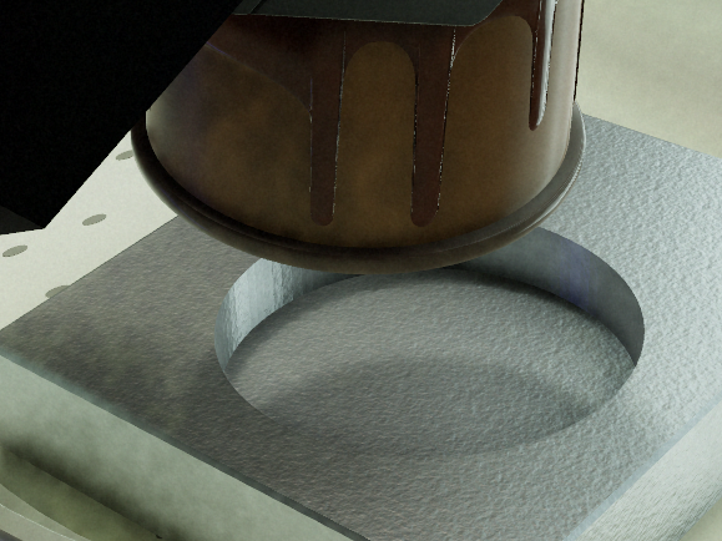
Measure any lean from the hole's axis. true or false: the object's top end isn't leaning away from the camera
true
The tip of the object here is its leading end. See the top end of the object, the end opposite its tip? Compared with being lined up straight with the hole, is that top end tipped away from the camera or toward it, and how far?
Toward the camera, 5 degrees.
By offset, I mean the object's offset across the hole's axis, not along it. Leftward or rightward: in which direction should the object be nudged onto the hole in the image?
Rightward
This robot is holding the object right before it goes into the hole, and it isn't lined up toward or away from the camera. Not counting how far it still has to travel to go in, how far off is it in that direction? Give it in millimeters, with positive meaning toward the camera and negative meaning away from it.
+3 mm
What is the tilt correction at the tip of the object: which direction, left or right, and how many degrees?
Right, 5°
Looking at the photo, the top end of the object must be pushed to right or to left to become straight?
left
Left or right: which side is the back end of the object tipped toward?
Right
